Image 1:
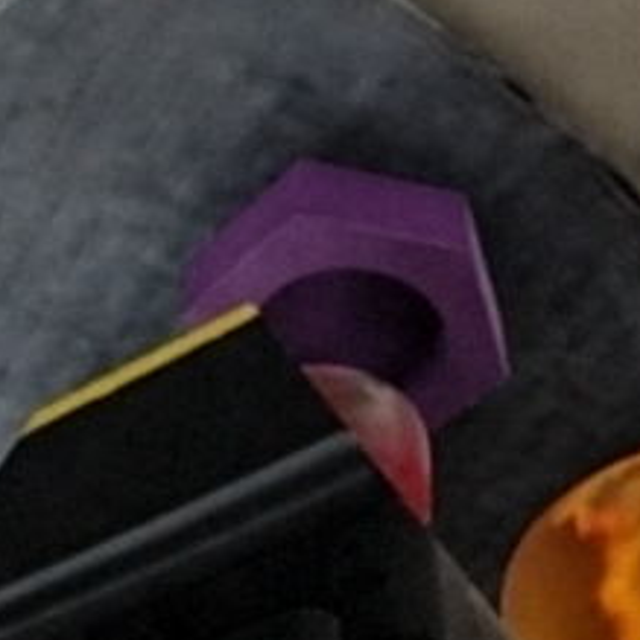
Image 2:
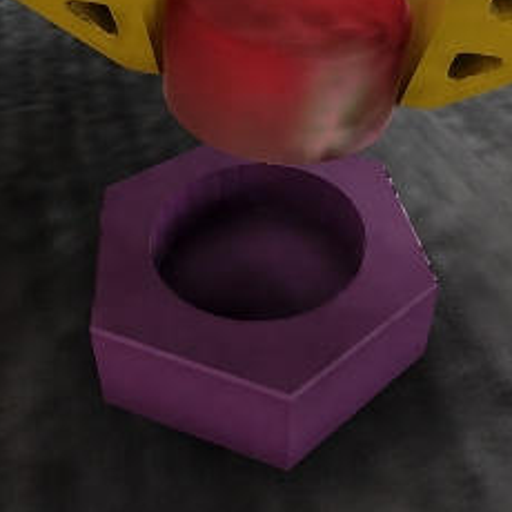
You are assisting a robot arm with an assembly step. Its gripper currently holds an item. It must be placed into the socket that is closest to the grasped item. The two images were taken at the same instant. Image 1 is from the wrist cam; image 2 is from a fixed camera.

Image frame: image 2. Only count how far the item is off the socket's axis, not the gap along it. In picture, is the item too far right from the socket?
Yes

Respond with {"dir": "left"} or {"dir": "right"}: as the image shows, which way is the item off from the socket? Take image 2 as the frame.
{"dir": "right"}

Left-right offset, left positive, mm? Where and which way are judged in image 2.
-2.7 mm

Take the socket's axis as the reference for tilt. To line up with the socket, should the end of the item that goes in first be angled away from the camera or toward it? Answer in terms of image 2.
toward

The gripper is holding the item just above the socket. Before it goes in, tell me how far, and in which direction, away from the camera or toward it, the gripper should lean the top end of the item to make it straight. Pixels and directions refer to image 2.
3 degrees, away from the camera

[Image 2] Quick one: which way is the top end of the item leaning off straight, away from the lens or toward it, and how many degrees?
Toward the lens, 3°

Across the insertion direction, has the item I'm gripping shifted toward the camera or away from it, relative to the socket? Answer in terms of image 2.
It has shifted away from the camera.

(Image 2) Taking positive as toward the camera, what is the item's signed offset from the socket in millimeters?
-2.6 mm

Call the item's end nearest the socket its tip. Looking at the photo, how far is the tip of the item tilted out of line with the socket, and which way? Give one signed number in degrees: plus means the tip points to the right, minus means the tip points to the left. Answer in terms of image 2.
-5°

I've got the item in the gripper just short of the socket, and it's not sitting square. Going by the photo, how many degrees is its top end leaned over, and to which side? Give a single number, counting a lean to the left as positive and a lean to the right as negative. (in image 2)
-5°

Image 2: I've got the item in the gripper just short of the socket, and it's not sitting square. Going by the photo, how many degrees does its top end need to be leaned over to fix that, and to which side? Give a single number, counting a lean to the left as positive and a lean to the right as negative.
5°
